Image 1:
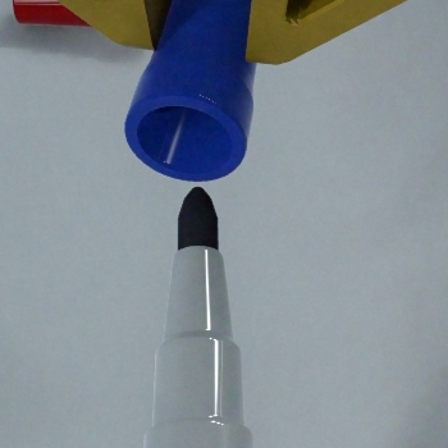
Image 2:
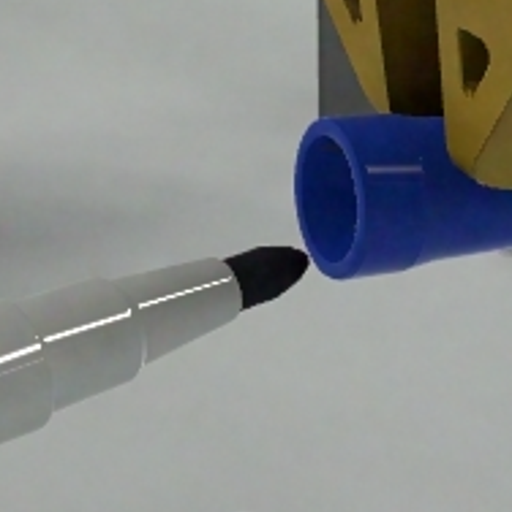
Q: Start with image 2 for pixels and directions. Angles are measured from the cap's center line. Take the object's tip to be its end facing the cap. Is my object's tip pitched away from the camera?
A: Yes.
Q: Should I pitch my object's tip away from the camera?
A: No.
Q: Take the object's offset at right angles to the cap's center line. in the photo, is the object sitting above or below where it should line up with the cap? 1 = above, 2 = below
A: 2
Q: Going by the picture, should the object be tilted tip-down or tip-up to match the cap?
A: tip-down
